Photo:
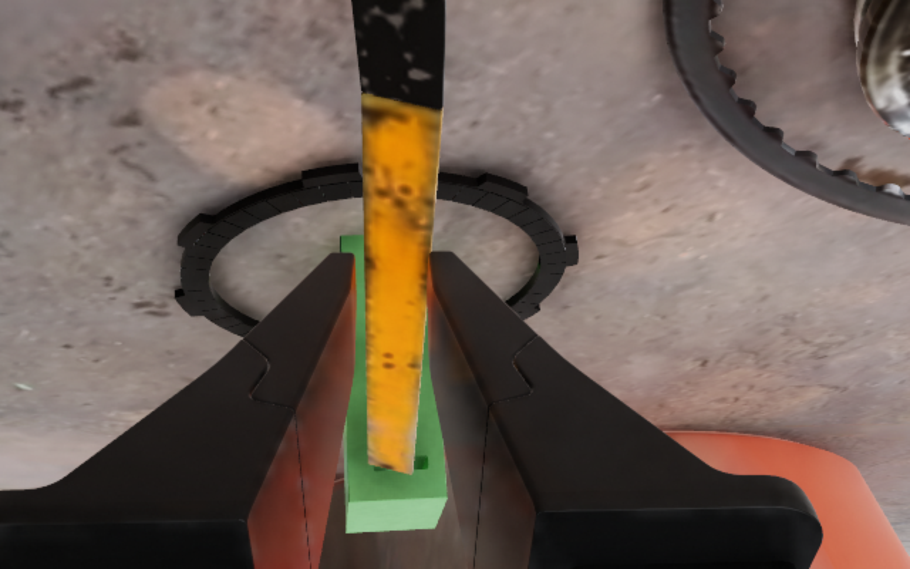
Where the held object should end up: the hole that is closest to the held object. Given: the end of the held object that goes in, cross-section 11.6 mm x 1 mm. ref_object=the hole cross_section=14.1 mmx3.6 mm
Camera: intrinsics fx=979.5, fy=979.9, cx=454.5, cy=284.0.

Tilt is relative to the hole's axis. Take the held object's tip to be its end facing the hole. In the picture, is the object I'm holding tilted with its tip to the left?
No

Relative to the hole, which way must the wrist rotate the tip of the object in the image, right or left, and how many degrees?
Left, 4 degrees

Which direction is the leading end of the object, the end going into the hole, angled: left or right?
right

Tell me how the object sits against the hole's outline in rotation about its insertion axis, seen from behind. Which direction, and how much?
Clockwise, 19 degrees

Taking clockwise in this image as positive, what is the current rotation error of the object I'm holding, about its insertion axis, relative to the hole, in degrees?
+19°

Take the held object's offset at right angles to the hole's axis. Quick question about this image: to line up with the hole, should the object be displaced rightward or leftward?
It should be displaced rightward.

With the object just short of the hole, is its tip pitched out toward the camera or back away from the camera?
Out toward the camera

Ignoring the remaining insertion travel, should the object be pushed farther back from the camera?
Yes.

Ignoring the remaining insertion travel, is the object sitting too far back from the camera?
No.

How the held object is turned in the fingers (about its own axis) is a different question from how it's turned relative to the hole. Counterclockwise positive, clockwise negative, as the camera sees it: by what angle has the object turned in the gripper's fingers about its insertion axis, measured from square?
-16°

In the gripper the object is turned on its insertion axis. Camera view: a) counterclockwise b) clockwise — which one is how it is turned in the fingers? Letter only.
b

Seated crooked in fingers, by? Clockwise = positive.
+16°
